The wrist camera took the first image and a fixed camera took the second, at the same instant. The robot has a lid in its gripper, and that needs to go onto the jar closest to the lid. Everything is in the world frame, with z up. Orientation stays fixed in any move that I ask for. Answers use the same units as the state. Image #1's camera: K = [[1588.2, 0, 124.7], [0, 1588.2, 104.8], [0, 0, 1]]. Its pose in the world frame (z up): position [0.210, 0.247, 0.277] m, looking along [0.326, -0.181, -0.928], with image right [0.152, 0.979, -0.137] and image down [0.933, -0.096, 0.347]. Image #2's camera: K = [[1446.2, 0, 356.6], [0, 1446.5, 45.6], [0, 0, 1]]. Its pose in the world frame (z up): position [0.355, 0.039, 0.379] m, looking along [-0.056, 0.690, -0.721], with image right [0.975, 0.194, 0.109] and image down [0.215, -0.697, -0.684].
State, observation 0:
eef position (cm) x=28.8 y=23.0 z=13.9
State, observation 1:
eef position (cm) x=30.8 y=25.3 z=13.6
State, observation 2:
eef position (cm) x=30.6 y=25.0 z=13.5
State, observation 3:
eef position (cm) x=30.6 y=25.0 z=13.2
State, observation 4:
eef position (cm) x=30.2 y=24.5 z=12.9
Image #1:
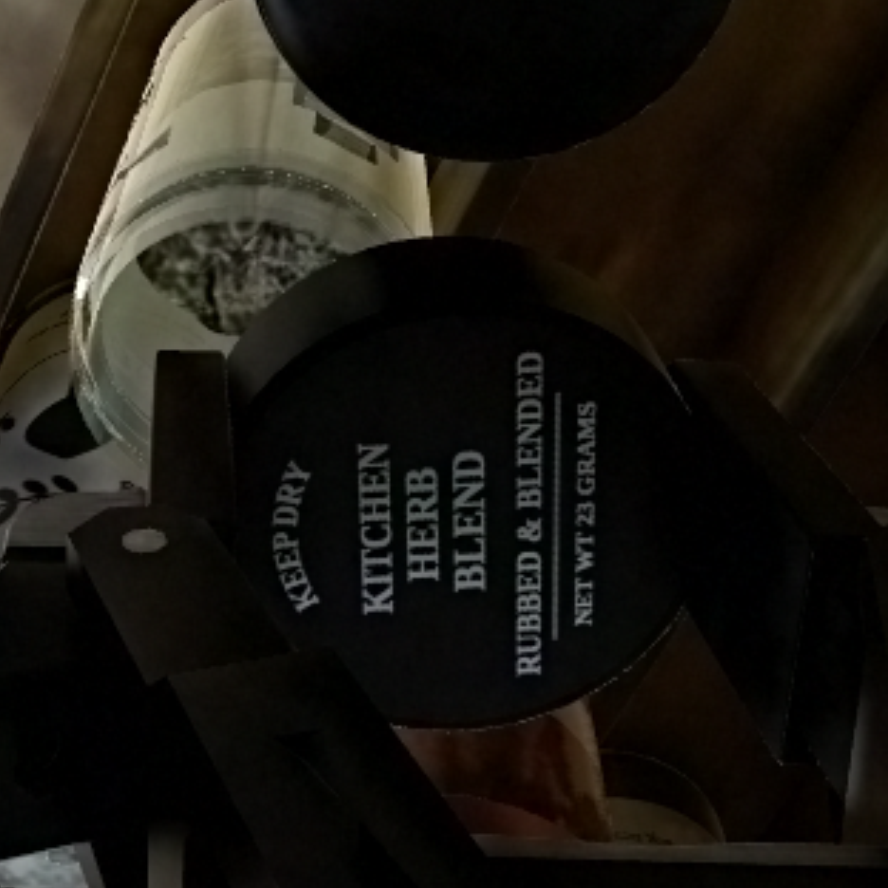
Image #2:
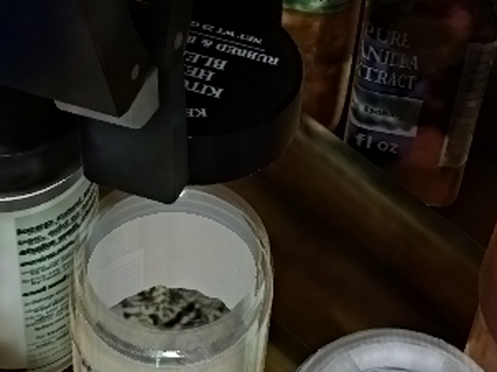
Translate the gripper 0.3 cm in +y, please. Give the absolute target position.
x=30.2 y=24.8 z=12.9

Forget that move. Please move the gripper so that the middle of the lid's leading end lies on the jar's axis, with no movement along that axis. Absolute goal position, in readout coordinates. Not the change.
x=30.5 y=22.3 z=12.9
